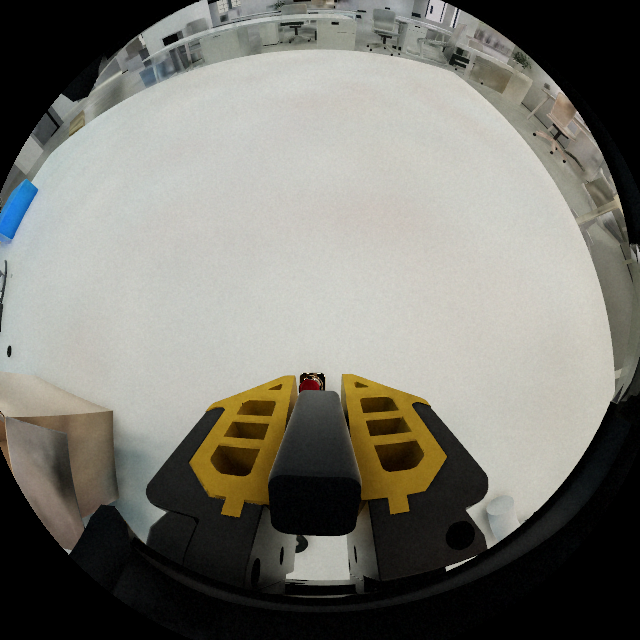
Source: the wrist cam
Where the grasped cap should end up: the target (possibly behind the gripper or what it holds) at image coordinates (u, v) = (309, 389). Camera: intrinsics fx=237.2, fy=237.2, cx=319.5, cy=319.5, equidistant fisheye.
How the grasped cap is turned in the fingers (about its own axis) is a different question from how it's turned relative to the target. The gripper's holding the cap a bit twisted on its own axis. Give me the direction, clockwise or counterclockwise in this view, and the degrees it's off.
Clockwise, 3°
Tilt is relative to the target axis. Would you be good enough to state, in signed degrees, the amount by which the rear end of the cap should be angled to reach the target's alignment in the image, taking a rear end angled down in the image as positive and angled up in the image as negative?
-11°
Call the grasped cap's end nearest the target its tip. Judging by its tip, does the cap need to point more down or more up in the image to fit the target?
down
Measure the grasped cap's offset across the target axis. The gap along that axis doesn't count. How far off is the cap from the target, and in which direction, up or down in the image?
7.0 mm down
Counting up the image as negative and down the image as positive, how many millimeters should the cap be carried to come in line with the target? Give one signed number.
-7.0 mm
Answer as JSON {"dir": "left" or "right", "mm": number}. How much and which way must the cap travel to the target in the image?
{"dir": "left", "mm": 3.4}
